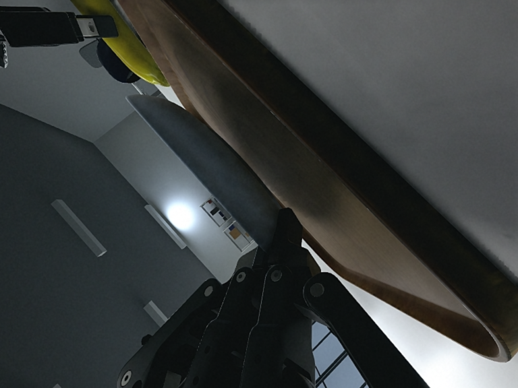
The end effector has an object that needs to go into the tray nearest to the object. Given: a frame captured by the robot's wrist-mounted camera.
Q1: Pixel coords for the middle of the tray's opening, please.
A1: [254, 165]
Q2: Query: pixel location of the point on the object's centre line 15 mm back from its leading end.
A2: [229, 187]
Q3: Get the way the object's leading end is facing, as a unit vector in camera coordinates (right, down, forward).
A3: [0.73, -0.67, 0.14]
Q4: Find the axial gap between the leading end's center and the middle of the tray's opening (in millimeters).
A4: 14.0
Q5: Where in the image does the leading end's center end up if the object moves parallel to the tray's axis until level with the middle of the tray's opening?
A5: [253, 166]
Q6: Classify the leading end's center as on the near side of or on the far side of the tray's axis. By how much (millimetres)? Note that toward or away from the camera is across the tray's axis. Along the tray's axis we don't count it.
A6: Hard to tell from this view: somewhere between 1.0 mm to the far side and 22.0 mm to the far side. A closer look or another angle would help.
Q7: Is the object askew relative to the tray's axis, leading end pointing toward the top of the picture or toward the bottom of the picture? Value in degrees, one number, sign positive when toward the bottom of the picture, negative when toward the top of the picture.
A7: -1
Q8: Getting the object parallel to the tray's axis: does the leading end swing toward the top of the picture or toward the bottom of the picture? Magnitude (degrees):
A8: 1° down
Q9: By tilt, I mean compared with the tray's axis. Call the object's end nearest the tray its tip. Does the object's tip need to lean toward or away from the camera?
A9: It needs to lean toward the camera.
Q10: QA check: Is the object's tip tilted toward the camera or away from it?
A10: The tip is tilted 2° away from the camera.
